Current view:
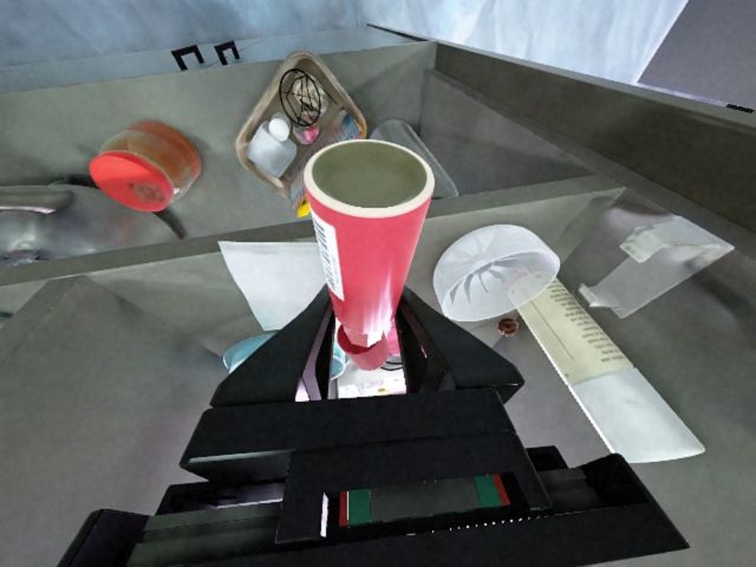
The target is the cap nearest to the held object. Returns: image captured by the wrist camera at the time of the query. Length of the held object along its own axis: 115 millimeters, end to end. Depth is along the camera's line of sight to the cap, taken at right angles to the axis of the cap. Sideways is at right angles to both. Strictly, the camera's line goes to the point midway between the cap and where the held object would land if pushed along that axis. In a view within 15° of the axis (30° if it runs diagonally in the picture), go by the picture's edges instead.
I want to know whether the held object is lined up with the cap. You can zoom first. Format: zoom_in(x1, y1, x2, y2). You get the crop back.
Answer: zoom_in(270, 230, 440, 400)
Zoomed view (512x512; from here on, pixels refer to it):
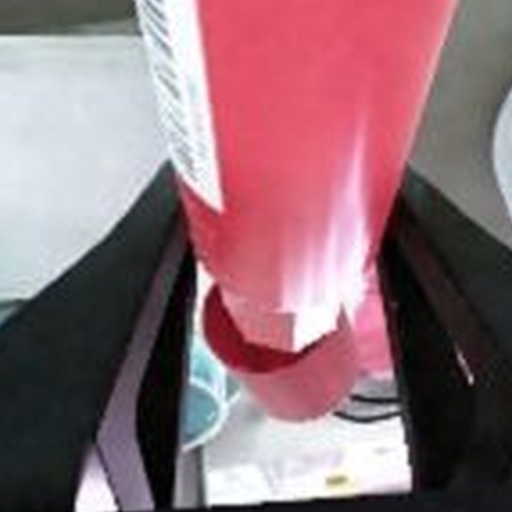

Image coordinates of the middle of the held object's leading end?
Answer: (284, 292)

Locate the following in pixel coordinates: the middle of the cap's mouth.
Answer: (268, 304)

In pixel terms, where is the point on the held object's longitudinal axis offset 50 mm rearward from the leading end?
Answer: (288, 184)

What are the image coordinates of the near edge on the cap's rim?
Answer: (297, 357)

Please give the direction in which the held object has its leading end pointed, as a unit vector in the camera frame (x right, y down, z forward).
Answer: [-0.06, 0.54, 0.84]

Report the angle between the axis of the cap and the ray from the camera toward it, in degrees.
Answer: 32.1 deg

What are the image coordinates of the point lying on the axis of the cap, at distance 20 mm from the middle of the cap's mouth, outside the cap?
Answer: (242, 262)

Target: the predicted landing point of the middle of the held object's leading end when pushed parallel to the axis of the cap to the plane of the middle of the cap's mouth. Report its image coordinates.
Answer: (290, 303)

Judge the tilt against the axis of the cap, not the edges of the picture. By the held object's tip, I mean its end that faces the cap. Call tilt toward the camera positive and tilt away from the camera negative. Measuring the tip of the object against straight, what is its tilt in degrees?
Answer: -14.1°

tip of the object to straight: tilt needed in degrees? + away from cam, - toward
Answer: -14.1°

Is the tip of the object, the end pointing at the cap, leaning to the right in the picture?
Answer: No

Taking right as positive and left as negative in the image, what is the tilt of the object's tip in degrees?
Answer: -10.2°

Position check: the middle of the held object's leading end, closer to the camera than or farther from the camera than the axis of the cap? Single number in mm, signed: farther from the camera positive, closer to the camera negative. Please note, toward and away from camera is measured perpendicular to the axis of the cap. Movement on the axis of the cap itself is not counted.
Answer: -2.8

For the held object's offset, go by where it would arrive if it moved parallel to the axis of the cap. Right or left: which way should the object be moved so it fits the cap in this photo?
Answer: left

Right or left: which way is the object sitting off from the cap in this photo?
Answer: right
